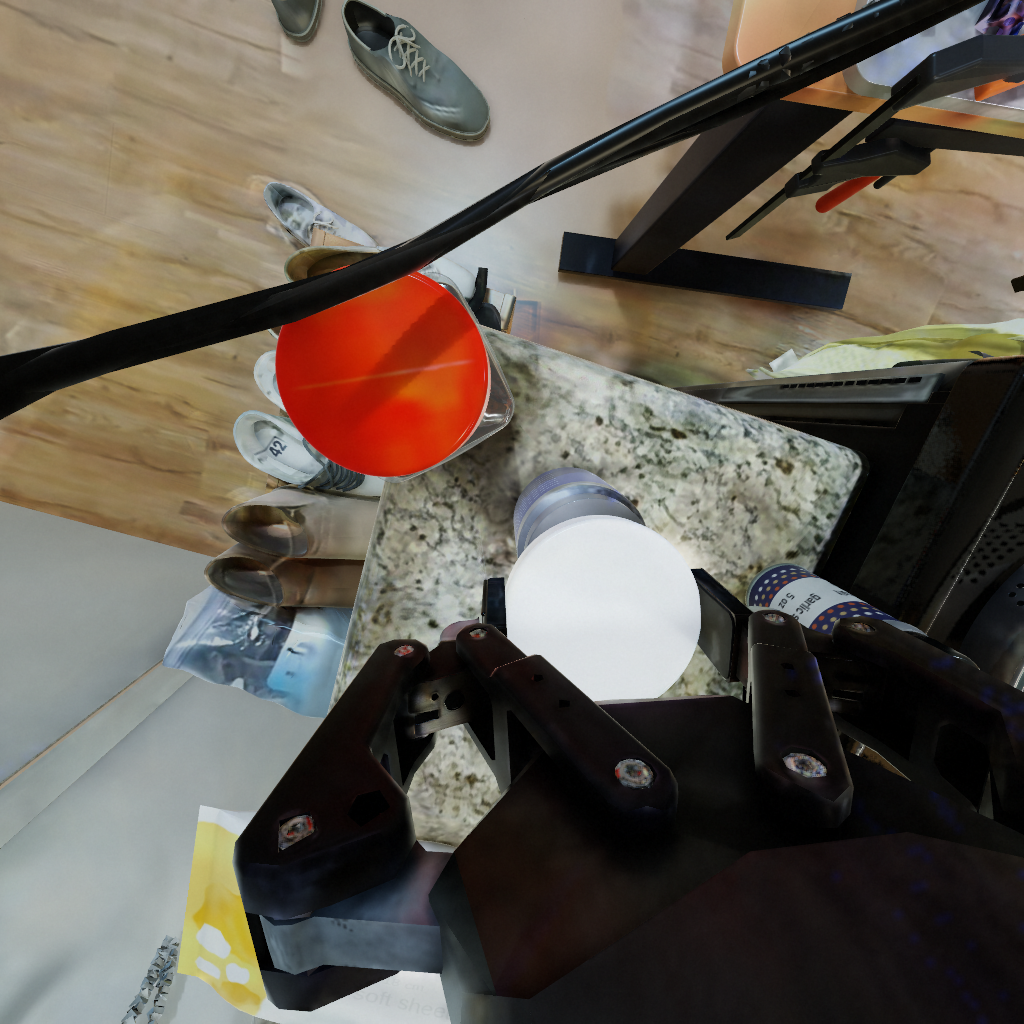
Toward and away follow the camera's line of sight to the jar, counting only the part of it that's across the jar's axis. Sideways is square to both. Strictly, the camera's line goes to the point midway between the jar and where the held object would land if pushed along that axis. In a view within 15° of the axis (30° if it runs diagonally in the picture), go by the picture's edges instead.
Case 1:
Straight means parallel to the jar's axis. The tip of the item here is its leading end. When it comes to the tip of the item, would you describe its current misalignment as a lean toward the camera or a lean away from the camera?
Away
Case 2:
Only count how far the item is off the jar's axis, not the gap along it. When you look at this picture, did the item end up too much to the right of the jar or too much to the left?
left
